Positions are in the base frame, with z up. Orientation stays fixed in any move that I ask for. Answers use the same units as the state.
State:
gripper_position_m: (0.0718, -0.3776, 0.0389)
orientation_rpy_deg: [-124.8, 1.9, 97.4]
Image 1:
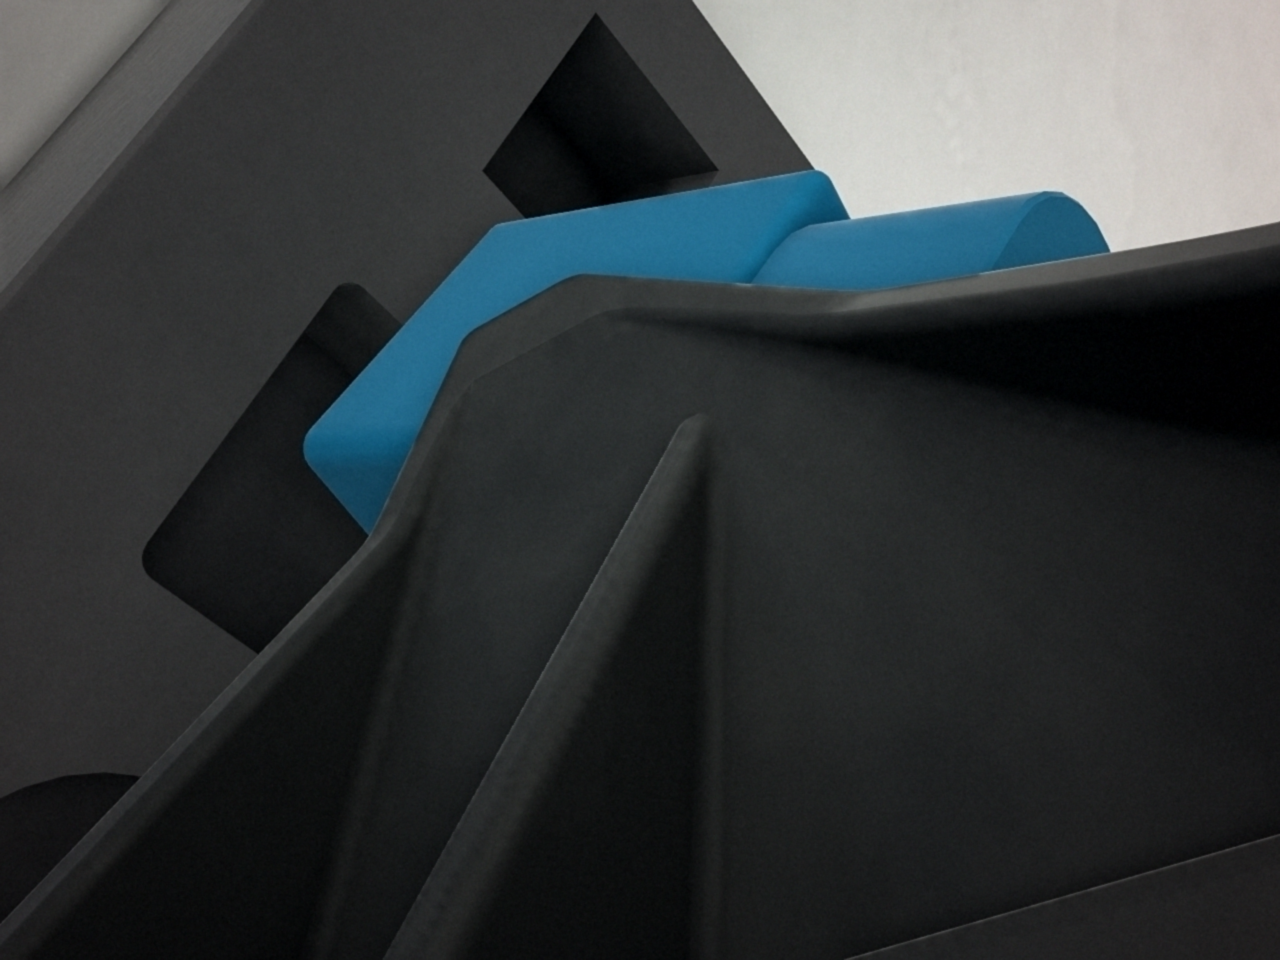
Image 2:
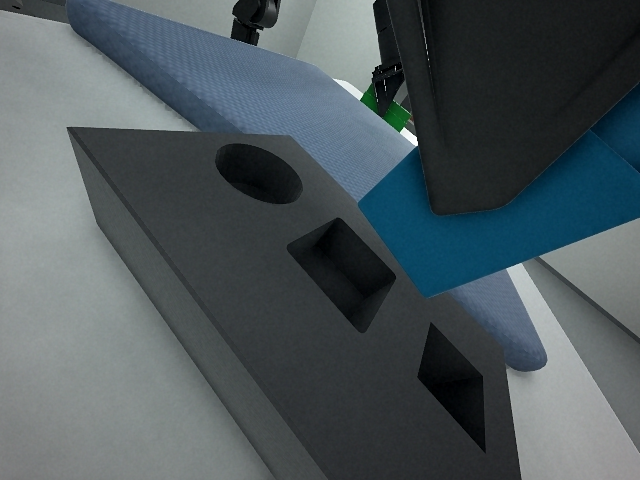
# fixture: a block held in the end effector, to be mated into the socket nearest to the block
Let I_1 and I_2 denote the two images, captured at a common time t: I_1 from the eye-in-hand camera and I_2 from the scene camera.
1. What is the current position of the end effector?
(0.0718, -0.3776, 0.0389)

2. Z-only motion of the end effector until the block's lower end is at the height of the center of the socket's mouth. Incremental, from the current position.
(0.0000, 0.0000, -0.0236)
